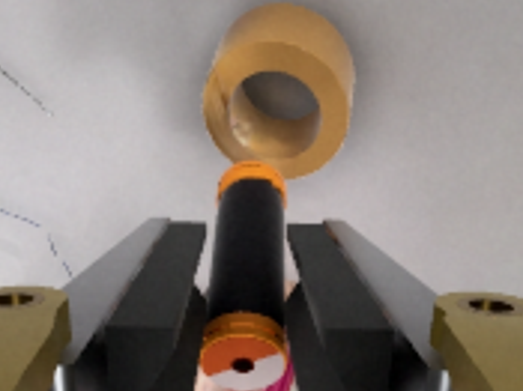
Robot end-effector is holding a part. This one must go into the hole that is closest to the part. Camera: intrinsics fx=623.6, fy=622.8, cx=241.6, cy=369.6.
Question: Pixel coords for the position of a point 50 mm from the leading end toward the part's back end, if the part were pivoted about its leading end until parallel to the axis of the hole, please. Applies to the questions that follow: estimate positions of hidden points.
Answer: (214, 344)

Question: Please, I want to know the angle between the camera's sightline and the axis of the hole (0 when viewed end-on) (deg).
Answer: 34 degrees

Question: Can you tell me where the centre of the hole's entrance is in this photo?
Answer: (274, 117)

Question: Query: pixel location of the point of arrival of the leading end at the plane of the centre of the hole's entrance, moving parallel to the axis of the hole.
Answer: (272, 108)

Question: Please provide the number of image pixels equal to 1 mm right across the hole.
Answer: 3.4

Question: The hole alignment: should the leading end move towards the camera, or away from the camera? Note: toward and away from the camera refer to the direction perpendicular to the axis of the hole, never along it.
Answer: Away

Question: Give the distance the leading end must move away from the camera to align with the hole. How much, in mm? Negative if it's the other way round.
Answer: 3

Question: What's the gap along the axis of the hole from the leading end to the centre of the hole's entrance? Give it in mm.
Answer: 36 mm

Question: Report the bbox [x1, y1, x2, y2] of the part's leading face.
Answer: [217, 159, 286, 217]

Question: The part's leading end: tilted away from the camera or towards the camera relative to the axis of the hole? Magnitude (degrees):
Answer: Away, 6 degrees

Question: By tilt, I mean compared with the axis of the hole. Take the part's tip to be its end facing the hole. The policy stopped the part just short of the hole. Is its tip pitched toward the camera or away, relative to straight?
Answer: Its tip is pitched away from the camera.

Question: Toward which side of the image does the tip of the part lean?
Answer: Left

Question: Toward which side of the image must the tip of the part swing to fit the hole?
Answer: Right

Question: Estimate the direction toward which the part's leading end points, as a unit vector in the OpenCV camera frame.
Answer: [0.04, -0.78, 0.63]

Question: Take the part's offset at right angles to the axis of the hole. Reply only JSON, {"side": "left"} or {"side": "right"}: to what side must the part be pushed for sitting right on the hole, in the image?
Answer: {"side": "right"}

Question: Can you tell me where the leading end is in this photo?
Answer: (251, 189)
